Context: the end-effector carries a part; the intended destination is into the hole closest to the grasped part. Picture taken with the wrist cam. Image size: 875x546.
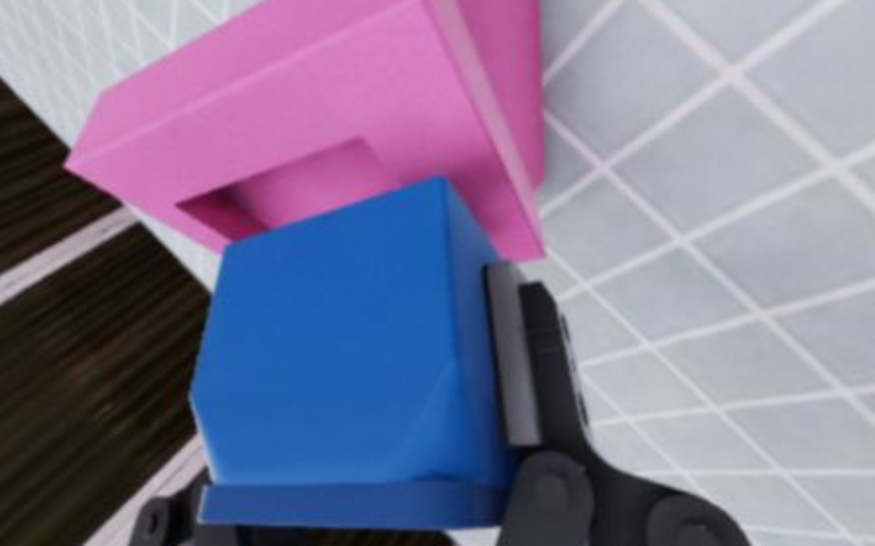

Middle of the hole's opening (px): x=325, y=230
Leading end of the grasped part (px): x=384, y=267
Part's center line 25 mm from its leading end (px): x=383, y=355
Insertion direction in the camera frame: [0.01, -0.85, 0.53]
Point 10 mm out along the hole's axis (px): x=322, y=257
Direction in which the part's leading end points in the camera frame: [0.01, -0.85, 0.53]
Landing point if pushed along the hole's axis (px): x=385, y=213
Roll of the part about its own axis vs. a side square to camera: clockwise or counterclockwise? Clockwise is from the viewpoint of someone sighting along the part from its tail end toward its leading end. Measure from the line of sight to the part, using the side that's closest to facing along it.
Counterclockwise
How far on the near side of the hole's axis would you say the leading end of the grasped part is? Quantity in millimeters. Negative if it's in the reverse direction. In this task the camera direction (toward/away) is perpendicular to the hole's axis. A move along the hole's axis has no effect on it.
12.3
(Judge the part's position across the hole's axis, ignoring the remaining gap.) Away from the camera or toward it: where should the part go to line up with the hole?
Away from it
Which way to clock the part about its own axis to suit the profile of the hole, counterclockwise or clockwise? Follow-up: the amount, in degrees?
1.1° clockwise
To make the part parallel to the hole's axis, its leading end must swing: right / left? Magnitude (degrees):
0.3° right
